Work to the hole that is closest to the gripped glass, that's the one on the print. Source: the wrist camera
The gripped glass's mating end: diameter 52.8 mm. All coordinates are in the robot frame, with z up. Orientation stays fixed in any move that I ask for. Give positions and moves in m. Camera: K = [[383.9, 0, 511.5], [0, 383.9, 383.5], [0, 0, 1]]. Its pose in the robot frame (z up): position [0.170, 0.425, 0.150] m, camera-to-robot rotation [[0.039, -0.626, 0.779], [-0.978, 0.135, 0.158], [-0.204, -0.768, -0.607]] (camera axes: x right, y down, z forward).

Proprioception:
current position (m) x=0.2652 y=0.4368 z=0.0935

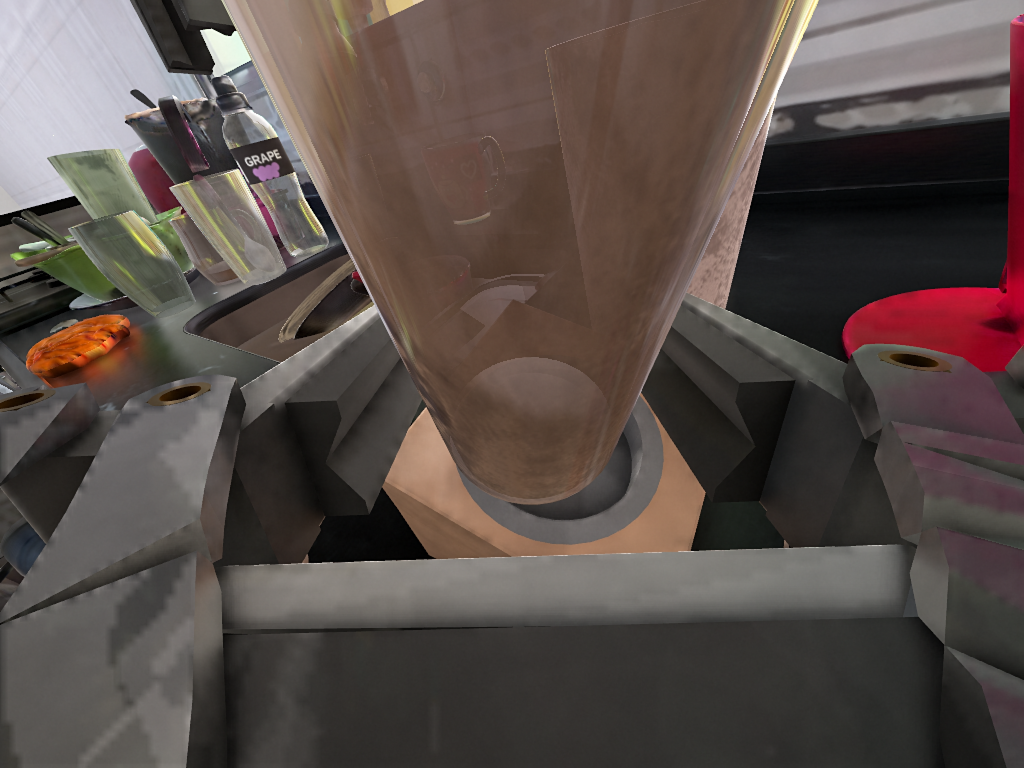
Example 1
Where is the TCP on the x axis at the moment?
0.2652
